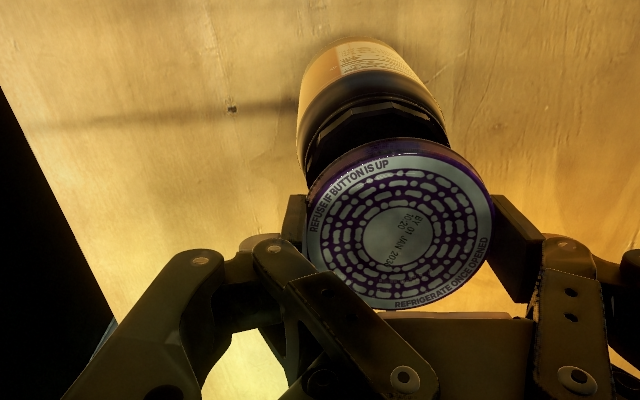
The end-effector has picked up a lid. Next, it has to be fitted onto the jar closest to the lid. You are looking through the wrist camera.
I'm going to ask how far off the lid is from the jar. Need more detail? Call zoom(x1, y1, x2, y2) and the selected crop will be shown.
zoom(250, 60, 550, 360)
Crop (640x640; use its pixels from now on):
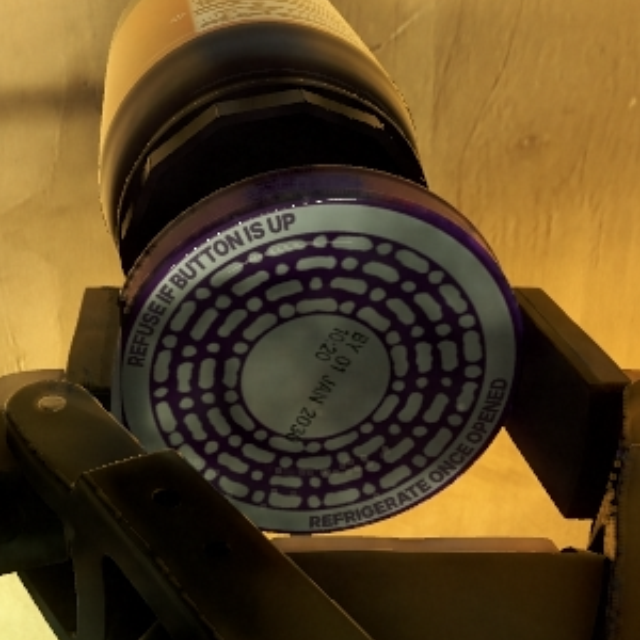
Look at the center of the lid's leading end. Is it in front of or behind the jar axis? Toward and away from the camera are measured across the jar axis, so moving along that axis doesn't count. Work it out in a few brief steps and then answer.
Leading end at [307, 351], jar at [278, 253]
Gap along the axis ≈ 27.1 mm
Pushed straight on, it lands at [285, 274]
Its miss has a component of 22.1 px away from the viewer
Scale that way ≈ 4.54 px/mm
Offset = 22.1 / 4.54 = 4.9 mm
So: Behind
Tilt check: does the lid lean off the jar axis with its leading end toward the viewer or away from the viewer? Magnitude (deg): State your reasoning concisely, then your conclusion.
If it were straight, the lid would be seen about 35° from end-on
It's seen about 34° from end-on
Its tail end leans 35 - 34 = 1° toward the viewer, so its leading end points away from the viewer
So: 1° away
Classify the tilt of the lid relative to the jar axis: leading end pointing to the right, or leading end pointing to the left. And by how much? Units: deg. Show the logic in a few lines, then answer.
Leading end at [307, 351]
10 mm back along its center line: [317, 385]
If it were straight, that would be at [318, 386]
The difference has a component of 0.6 px to the left
At about 6.37 px/mm, that's 0.6 / 6.37 = 0.1 mm
Its tail end leans asin(0.1 / 10) = 1° that way, so its leading end points to the right
So: 1° right
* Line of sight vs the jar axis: 29°
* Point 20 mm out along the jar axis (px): [294, 306]
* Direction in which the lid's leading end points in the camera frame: [0.00, -0.49, 0.87]
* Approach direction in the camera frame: [-0.01, -0.50, 0.87]
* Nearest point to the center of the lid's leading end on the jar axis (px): [300, 328]
